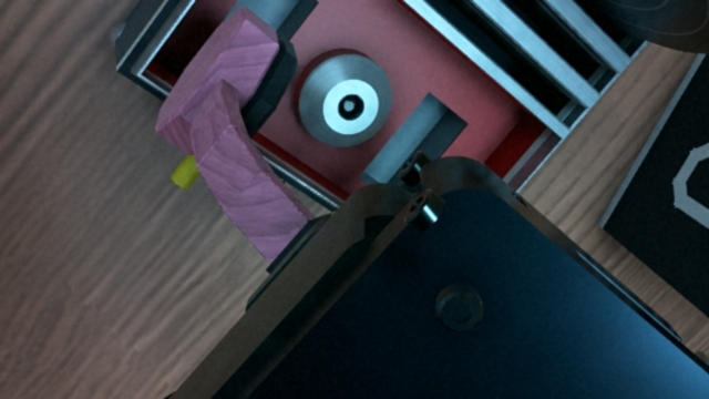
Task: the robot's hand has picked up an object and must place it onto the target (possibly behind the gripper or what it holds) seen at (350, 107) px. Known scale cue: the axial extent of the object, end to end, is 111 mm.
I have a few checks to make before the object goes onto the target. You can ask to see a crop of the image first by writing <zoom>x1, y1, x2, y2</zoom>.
<zoom>160, 0, 540, 380</zoom>
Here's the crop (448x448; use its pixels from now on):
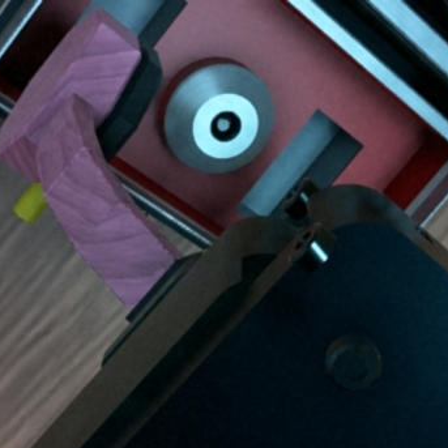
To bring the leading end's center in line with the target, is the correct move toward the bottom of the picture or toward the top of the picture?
Up
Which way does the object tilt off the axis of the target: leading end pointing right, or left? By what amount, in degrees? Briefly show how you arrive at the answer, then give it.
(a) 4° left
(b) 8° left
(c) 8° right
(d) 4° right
Leading end at x=197, y=167
30 mm back along its center line: x=208, y=207
If it were straight, that would be at x=223, y=207
The difference has a component of 15.1 px left
At about 3.58 px/mm, that's 15.1 / 3.58 = 4.2 mm
Its rear end leans asin(4.2 / 30) = 8° that way, so its leading end points right
Answer: c
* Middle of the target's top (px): x=225, y=126
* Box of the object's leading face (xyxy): [26, 27, 348, 287]
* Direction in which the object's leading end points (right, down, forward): [-0.14, -0.42, 0.90]
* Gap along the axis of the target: 26.8 mm
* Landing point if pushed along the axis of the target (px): x=176, y=138
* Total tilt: 8°
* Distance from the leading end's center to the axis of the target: 16.6 mm
